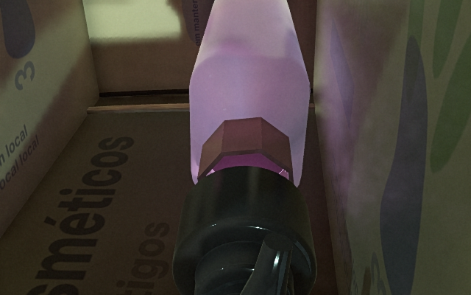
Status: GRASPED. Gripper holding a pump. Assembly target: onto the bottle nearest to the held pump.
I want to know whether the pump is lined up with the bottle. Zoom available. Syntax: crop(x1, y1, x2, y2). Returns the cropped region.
crop(120, 85, 330, 295)
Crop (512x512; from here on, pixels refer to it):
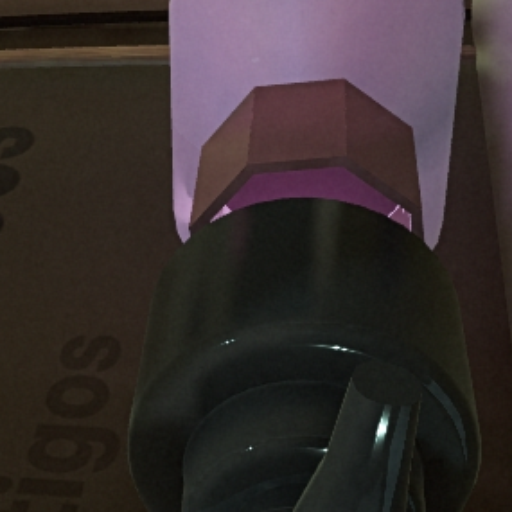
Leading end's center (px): [304, 328]
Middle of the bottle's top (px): [309, 259]
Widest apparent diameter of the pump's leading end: 310 px
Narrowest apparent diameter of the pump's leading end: 245 px
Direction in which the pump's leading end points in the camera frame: [0.02, -0.51, 0.86]
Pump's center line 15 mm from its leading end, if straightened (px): [303, 419]
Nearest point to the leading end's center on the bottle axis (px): [308, 316]
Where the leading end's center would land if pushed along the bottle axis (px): [305, 270]

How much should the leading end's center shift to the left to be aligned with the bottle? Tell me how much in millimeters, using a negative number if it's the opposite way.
-0.4

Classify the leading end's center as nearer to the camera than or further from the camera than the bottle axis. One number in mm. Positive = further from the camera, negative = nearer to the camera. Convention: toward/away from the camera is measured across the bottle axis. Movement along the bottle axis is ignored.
1.7

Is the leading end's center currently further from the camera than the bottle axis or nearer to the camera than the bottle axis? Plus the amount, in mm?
Further, 1.7 mm

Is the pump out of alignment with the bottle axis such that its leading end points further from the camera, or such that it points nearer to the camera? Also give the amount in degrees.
Further, 0.2 deg
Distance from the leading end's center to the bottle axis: 1.8 mm
